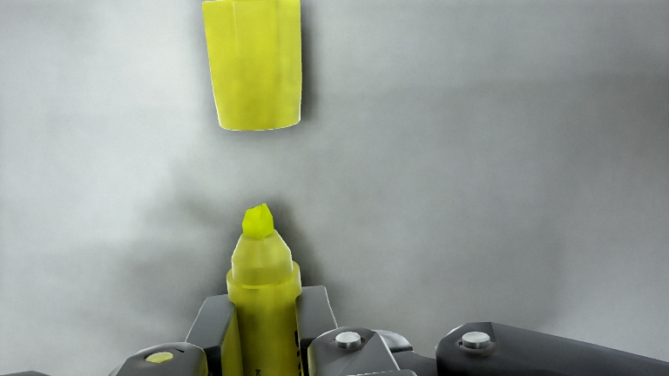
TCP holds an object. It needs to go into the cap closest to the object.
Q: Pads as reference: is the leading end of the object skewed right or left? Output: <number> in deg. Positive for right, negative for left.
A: 0

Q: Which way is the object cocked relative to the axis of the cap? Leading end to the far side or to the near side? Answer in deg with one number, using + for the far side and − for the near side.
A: +1

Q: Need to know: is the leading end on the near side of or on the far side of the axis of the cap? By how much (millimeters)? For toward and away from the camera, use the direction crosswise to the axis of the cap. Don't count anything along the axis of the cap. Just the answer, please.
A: near side, 0.2 mm

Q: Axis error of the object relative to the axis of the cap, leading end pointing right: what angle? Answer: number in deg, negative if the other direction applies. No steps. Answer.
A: -1

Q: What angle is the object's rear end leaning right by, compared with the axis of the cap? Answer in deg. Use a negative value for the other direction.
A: +1

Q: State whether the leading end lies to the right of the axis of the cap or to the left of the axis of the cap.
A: left
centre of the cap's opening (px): (260, 123)
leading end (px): (257, 202)
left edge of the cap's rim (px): (223, 125)
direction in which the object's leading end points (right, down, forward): [-0.06, -0.96, -0.28]
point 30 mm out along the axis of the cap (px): (271, 259)
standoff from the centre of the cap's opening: 16.7 mm
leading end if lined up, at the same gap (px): (266, 201)
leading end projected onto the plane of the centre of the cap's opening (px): (250, 124)
